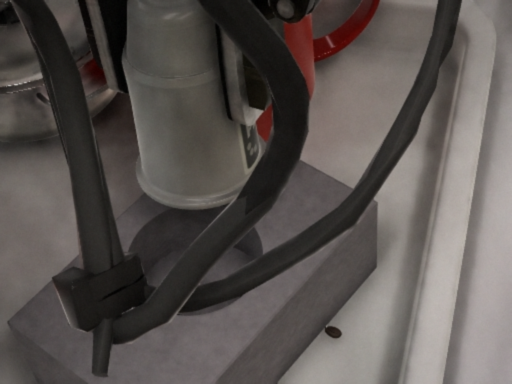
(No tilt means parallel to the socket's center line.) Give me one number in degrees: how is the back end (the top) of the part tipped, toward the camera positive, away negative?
-9°
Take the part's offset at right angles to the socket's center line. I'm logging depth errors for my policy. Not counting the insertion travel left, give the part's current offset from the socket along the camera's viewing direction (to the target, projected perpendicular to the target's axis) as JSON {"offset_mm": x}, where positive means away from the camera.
{"offset_mm": 23.4}
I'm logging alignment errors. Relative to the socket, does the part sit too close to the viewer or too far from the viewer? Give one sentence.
It sits too far from the viewer.
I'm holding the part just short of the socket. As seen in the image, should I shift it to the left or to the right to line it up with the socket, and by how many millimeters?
To the left, 9.2 mm
